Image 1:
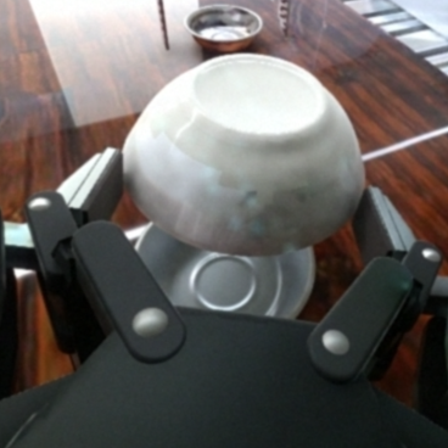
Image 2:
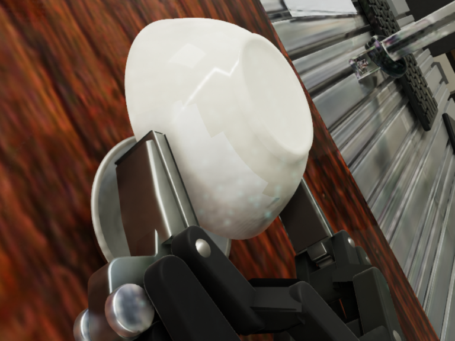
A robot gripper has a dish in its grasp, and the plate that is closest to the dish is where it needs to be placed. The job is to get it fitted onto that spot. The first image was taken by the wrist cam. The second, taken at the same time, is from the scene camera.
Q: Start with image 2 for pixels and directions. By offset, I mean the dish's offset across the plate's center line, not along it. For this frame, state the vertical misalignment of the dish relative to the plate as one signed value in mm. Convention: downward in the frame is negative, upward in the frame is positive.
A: +25.5 mm
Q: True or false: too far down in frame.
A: False
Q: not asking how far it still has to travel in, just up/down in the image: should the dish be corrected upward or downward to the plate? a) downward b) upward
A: a
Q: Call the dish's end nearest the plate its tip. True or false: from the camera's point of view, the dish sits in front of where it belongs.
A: False
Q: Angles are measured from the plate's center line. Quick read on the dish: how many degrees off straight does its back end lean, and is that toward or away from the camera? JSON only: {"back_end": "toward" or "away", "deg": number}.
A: {"back_end": "away", "deg": 5}
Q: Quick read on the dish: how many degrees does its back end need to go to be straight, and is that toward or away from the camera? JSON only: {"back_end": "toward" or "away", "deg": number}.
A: {"back_end": "toward", "deg": 5}
